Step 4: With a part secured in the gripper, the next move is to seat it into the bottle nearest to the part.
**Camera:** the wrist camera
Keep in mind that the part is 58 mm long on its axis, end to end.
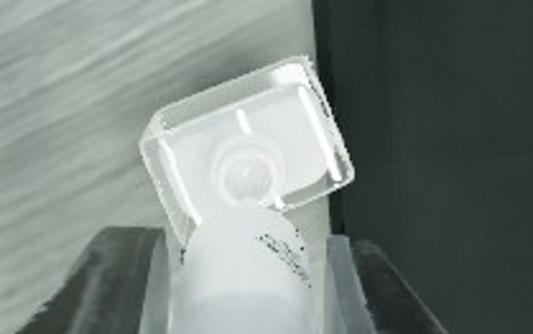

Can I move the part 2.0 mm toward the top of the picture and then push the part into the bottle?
Yes. It's already straight, so go ahead.

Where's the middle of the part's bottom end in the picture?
[247, 204]

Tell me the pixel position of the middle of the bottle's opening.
[248, 180]

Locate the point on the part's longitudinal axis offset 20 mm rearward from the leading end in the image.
[246, 246]

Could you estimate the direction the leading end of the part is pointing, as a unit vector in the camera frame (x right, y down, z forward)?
[-0.03, -0.15, 0.99]

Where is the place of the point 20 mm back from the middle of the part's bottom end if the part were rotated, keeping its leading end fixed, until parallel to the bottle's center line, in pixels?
[248, 243]

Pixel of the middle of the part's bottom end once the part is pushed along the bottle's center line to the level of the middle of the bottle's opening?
[247, 193]
